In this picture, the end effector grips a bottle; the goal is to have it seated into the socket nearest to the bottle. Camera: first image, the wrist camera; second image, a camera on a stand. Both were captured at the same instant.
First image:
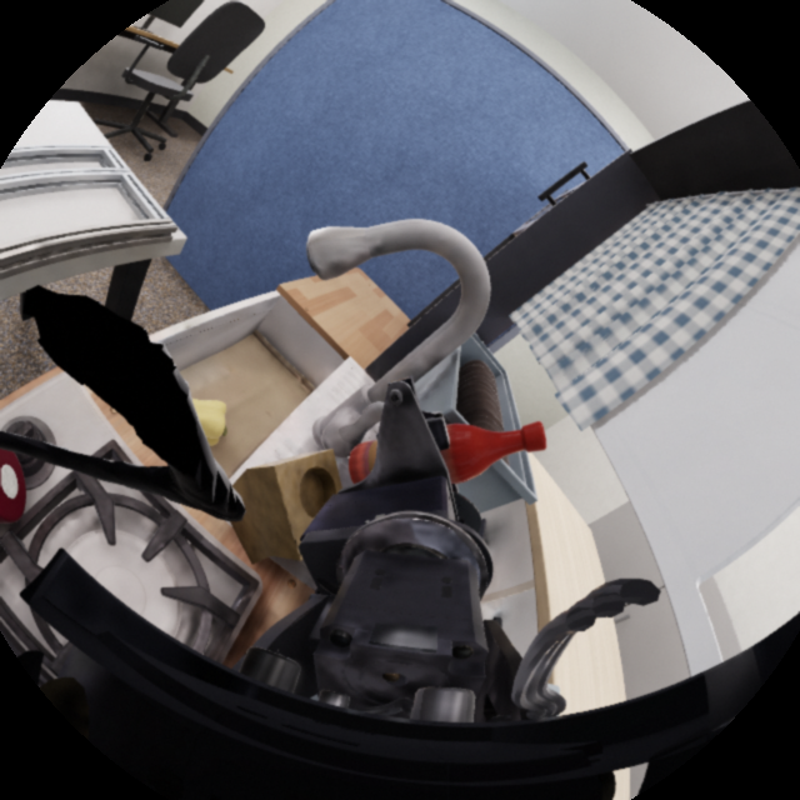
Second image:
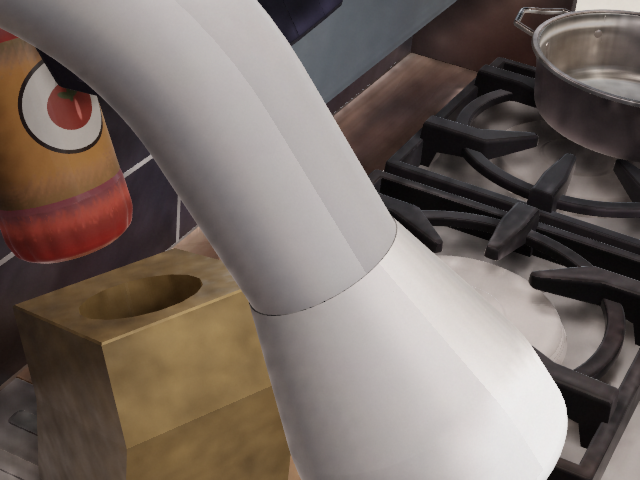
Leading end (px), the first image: x=359, y=469
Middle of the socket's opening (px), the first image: x=319, y=493
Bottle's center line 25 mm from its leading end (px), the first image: x=394, y=464
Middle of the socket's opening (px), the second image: x=140, y=296
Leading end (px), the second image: x=76, y=244
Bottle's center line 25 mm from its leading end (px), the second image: x=46, y=154
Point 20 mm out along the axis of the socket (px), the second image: x=124, y=227
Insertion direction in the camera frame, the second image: [0.18, 0.95, 0.27]
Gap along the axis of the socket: 22 mm
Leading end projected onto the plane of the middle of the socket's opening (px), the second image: x=96, y=324
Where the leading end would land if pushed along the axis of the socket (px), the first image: x=333, y=472
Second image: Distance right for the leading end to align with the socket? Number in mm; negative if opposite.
+13
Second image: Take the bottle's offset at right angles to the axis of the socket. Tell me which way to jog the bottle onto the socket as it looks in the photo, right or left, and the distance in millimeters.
Right, 13 millimeters
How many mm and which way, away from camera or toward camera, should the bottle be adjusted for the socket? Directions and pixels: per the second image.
16 mm away from the camera.
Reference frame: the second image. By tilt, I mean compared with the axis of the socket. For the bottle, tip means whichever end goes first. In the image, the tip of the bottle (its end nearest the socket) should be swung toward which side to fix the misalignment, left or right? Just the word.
left
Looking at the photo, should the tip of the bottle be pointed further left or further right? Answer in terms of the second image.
It should be pointed further left.
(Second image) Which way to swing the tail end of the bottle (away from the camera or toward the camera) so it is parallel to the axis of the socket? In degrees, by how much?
Away, 3°
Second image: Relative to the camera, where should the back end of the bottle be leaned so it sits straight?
Away from the camera
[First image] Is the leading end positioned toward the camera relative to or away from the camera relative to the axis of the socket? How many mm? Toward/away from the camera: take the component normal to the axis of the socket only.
Away, 16 mm
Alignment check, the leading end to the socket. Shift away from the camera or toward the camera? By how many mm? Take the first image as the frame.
Toward, 16 mm
